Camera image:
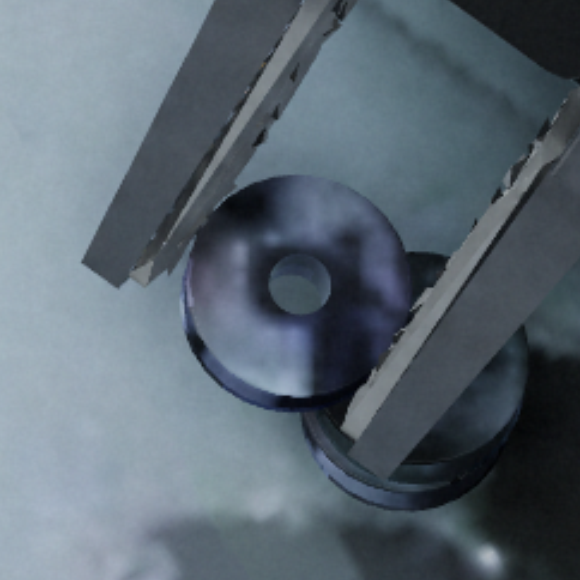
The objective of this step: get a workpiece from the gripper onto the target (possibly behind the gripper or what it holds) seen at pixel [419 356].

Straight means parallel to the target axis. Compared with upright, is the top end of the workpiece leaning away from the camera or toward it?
toward
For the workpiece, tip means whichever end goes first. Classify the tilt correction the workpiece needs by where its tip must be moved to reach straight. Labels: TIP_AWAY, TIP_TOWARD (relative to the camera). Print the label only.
TIP_TOWARD
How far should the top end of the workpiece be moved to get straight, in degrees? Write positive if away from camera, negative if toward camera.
+4°
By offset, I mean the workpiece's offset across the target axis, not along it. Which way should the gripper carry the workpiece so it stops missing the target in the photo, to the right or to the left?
It should carry it to the right.
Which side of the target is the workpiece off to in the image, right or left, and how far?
Left, 12.9 mm
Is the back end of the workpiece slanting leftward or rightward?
It slants rightward.
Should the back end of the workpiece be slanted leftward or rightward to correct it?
It should be slanted leftward.
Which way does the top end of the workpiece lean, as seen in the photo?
Right
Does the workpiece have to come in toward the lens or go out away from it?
in
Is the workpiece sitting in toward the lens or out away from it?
out
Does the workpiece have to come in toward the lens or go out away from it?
in
